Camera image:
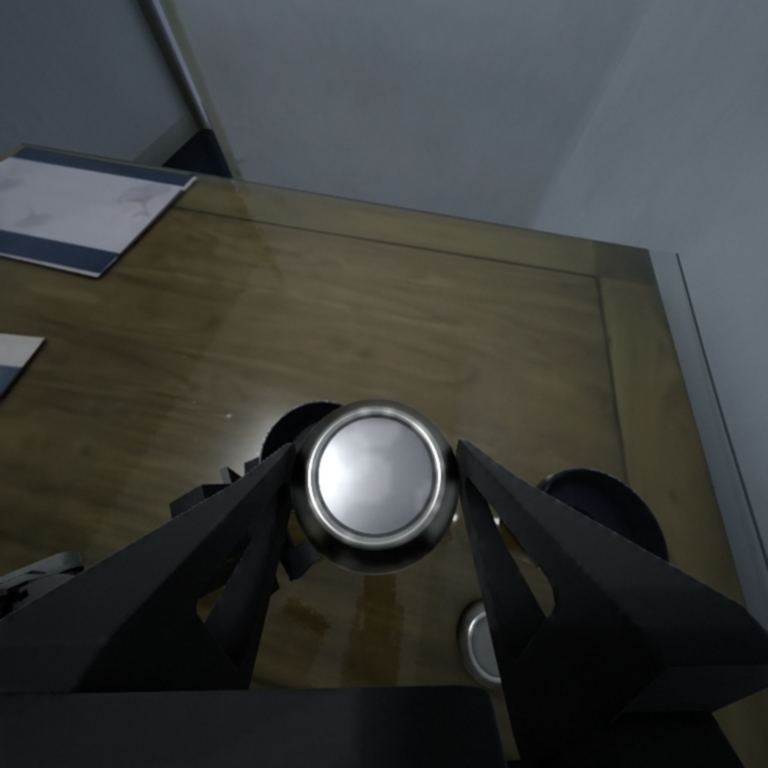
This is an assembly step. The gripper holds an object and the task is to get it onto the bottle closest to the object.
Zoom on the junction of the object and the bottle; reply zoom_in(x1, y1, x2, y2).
zoom_in(160, 230, 600, 670)
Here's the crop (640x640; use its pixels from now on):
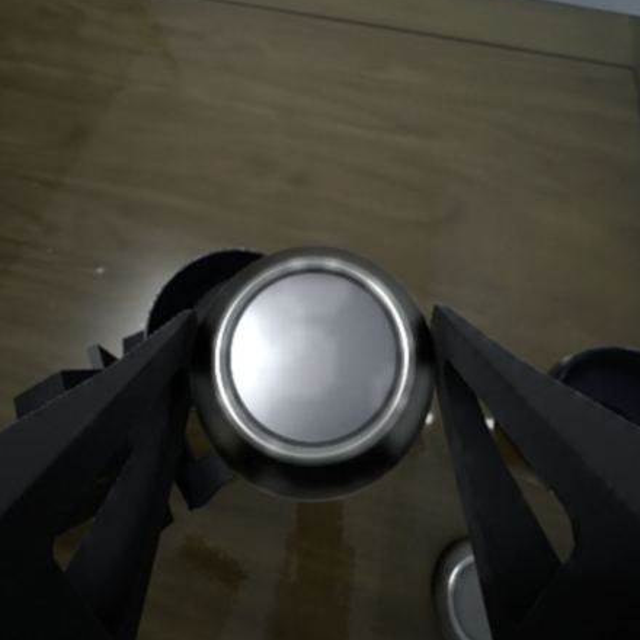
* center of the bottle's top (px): [228, 324]
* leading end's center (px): [314, 359]
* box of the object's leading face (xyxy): [195, 253, 431, 501]
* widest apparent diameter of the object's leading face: 248 px
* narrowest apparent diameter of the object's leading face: 236 px
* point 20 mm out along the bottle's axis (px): [215, 310]
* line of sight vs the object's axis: 12 deg
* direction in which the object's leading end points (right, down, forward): [-0.02, 0.51, 0.86]
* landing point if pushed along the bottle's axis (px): [315, 371]
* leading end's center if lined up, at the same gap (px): [206, 301]

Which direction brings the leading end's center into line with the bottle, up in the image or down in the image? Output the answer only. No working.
up

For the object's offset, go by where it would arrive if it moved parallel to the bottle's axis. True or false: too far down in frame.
True

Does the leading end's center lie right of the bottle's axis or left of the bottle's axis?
right

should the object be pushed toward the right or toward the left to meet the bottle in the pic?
toward the left

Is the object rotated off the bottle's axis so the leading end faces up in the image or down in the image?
down

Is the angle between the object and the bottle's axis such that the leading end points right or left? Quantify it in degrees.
0 deg
